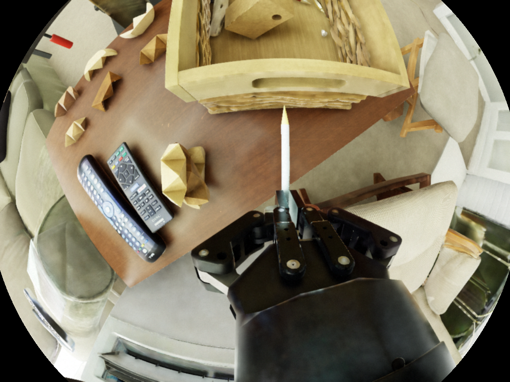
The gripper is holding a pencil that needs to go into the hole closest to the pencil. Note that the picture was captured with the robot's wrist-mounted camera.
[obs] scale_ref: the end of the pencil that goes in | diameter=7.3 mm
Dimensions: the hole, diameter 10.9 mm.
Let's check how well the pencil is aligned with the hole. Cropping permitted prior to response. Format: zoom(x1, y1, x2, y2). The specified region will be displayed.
zoom(180, 0, 350, 170)
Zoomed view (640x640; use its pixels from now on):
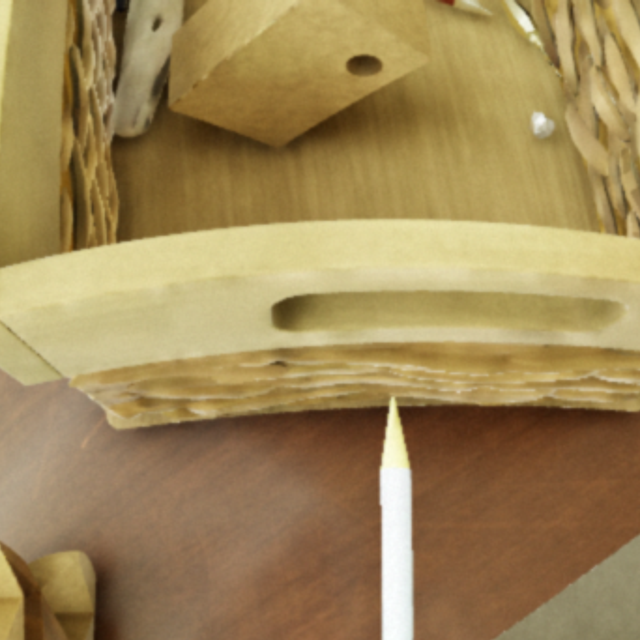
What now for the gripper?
Shift the pencil 1.8 mm to the left. Then push it straight in.
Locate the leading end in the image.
(393, 397)
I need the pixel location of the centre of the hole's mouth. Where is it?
(364, 65)
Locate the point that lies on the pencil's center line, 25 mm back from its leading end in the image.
(396, 493)
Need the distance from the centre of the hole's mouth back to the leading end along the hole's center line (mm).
110.7 mm
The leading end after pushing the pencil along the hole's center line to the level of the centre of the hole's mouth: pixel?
(370, 66)
